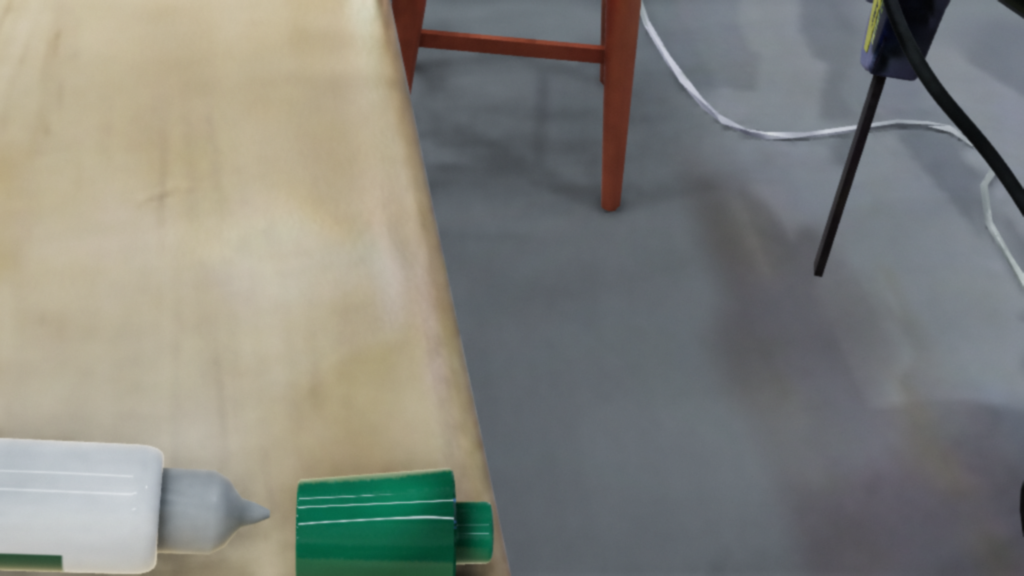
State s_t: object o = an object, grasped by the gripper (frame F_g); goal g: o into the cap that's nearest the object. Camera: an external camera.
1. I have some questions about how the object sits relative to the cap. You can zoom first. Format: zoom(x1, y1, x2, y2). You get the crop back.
zoom(0, 86, 490, 576)
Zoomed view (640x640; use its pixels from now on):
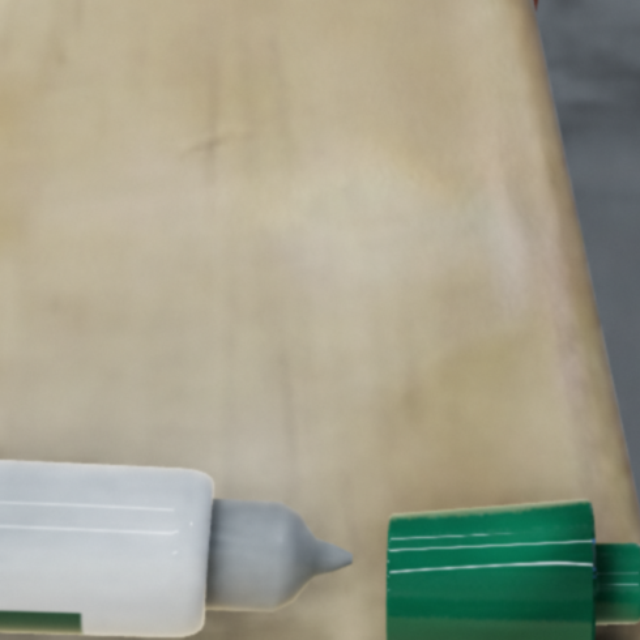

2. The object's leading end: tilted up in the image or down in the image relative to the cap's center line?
down

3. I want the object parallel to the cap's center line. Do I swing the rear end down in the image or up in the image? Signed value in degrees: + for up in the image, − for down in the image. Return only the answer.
-2.4

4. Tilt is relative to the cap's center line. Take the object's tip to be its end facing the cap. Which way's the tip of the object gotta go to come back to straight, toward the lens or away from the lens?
Toward

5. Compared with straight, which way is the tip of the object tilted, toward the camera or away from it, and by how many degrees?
Away from the camera, 6.2°

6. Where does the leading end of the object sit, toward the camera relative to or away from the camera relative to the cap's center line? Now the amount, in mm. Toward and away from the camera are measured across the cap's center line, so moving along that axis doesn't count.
Hard to tell from this view: probably between 14.0 mm toward and 3.0 mm away. A closer look or another angle would help.

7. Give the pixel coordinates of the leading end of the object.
(352, 558)

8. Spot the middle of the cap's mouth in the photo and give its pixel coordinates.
(388, 584)

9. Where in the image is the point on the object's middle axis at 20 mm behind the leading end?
(160, 551)

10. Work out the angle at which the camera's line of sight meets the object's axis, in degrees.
86.7

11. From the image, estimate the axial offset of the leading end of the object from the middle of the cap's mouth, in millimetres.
3.9

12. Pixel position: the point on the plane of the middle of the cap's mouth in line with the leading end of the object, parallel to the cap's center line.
(388, 558)

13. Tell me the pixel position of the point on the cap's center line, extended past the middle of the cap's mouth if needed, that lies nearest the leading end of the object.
(352, 585)
